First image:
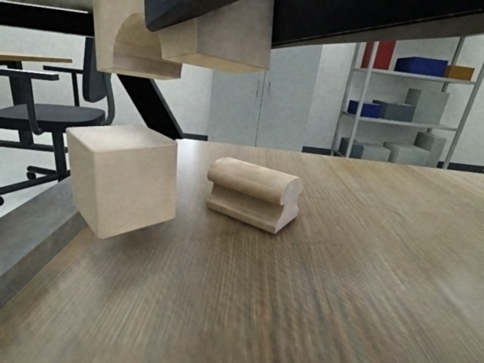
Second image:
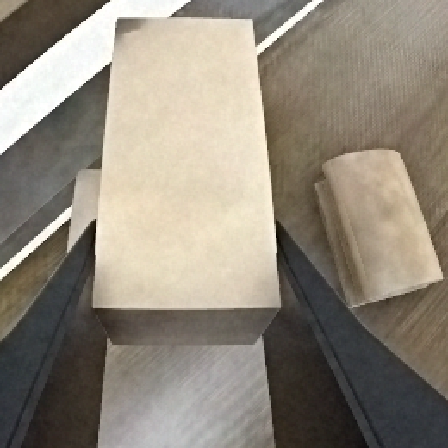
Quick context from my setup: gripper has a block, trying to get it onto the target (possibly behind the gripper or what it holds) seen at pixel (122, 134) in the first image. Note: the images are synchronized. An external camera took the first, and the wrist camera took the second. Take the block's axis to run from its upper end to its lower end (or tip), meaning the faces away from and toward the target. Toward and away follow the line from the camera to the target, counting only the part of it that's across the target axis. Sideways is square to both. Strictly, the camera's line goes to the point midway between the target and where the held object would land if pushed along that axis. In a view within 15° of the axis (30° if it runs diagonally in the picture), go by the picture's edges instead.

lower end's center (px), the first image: (174, 70)
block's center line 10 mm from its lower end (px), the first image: (174, 39)
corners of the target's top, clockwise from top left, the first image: (62, 126), (142, 124), (182, 143), (92, 151)
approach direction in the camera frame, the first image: [-0.12, 0.93, 0.36]
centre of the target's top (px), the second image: (120, 221)
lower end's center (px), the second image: (182, 209)
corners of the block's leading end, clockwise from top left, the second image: (125, 99), (238, 100), (255, 344), (112, 345)
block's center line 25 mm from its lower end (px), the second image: (184, 149)
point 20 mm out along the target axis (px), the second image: (107, 198)
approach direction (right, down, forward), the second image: [0.02, 0.38, 0.92]
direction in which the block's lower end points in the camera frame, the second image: [-0.04, 0.52, 0.86]
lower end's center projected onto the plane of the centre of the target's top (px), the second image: (186, 234)
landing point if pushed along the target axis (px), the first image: (172, 133)
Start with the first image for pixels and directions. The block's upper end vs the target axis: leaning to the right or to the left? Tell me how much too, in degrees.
left, 1°
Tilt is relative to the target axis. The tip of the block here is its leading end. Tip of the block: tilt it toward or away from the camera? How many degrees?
Away, 9°
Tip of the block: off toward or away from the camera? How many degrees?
Toward, 9°
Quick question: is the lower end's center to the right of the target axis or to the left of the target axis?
right
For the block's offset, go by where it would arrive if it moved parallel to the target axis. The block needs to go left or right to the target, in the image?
Left
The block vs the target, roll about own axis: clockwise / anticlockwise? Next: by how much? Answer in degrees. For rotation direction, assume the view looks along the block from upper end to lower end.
anticlockwise, 3°
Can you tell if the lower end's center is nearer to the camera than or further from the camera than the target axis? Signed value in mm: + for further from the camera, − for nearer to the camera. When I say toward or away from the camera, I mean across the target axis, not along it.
5.3
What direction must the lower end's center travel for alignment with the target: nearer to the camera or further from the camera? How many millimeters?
nearer, 5.3 mm
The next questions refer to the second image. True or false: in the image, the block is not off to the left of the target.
True
